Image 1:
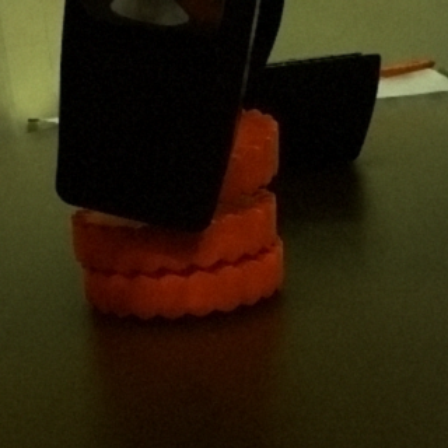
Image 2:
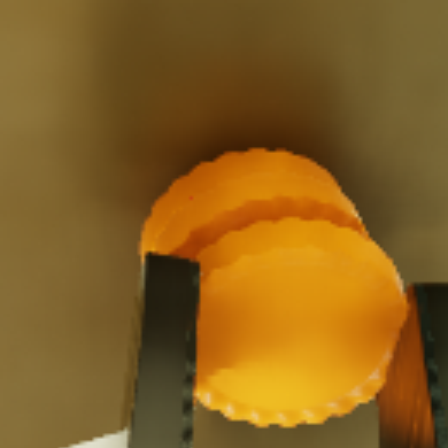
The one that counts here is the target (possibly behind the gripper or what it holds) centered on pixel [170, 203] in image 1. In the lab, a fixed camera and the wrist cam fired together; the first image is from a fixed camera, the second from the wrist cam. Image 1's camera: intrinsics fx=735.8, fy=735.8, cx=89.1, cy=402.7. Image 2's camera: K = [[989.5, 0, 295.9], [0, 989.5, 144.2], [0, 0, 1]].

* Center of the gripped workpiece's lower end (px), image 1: [173, 178]
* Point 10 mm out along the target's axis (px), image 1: [165, 136]
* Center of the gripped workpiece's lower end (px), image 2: [287, 309]
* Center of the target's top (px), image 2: [268, 291]
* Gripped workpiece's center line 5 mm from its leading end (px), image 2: [290, 335]
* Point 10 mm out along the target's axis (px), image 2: [287, 340]
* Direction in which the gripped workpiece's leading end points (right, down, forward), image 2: [-0.09, -0.54, 0.84]
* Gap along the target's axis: 3.6 mm
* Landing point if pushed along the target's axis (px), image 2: [281, 292]
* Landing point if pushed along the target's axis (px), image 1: [174, 201]
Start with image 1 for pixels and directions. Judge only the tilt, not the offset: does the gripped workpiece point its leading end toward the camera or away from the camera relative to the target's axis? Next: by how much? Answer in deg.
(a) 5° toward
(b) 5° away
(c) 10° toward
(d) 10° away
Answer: d
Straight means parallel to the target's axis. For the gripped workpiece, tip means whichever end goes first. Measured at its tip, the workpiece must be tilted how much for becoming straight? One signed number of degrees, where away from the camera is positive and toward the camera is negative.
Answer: -10°
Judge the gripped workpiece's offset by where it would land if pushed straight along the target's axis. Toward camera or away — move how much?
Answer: 1.8 mm toward the camera.
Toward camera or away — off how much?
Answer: 1.8 mm away from the camera.
